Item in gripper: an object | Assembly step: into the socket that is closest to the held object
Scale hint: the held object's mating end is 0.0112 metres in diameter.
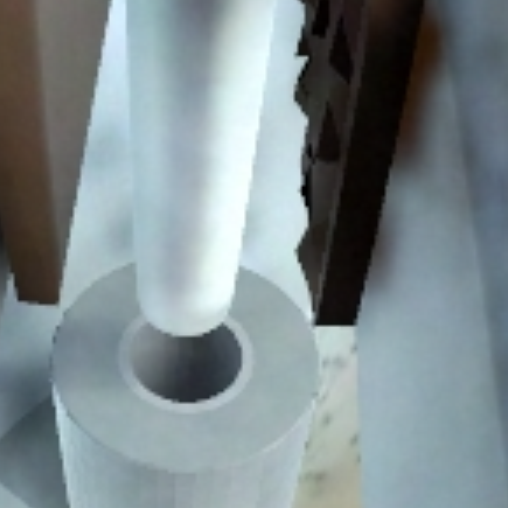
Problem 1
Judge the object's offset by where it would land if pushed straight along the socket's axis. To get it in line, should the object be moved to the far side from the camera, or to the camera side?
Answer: To the far side from the camera, 2.4 mm.
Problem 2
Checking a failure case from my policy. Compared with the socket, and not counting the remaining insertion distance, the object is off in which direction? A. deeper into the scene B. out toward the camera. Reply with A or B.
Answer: B
